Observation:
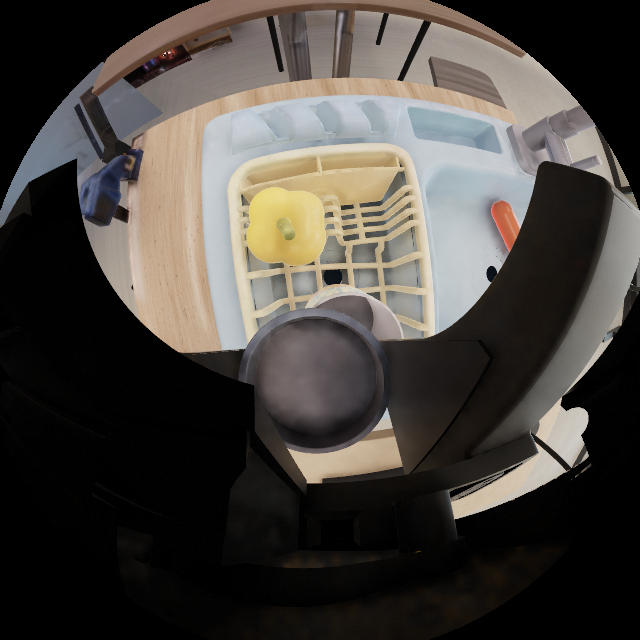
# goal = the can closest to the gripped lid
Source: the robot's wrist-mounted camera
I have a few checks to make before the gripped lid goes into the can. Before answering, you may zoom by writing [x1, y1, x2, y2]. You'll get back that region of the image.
[220, 260, 490, 530]
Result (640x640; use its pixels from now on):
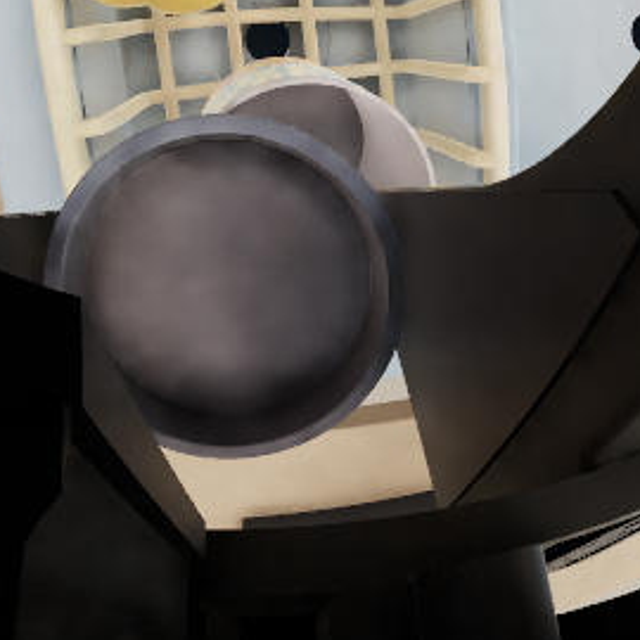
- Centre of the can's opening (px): [308, 213]
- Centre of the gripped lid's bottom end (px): [225, 285]
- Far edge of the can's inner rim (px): [320, 325]
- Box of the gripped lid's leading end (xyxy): [81, 134, 374, 416]
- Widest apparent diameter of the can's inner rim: 257 px
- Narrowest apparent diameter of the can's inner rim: 239 px
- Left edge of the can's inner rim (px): [178, 231]
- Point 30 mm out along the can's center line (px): [328, 268]
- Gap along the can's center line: 21 mm
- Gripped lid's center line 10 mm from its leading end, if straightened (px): [224, 310]
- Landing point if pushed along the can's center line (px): [227, 244]

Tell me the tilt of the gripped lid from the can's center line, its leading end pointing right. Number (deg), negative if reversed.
0.8

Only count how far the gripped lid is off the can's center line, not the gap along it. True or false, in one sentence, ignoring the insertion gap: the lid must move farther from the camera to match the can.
False, it must not move farther from the camera.

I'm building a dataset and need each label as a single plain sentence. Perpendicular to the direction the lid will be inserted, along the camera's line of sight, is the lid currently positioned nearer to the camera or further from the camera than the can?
It is positioned further from the camera.

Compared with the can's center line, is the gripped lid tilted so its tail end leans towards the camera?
Yes

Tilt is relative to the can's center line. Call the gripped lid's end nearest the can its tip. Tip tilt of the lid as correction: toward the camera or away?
As correction, the tip should be tilted 10.9° toward the camera.
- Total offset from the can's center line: 20 mm
